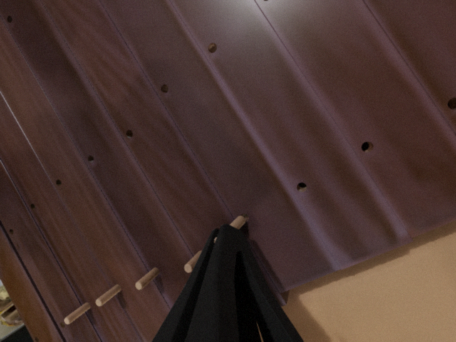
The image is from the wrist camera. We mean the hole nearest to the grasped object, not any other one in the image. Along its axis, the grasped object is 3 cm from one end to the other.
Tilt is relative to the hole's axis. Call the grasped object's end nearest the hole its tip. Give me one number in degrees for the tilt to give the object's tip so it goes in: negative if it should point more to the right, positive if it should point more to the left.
+7°
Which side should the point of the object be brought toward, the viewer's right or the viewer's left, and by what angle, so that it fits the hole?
The viewer's left, 7°
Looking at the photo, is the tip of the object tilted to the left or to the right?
To the right.
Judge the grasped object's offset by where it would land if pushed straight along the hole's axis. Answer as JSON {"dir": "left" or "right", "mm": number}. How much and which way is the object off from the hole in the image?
{"dir": "left", "mm": 1.3}
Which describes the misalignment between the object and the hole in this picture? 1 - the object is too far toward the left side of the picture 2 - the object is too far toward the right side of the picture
1
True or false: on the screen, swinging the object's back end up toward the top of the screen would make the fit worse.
False
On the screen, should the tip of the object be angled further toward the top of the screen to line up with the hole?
No
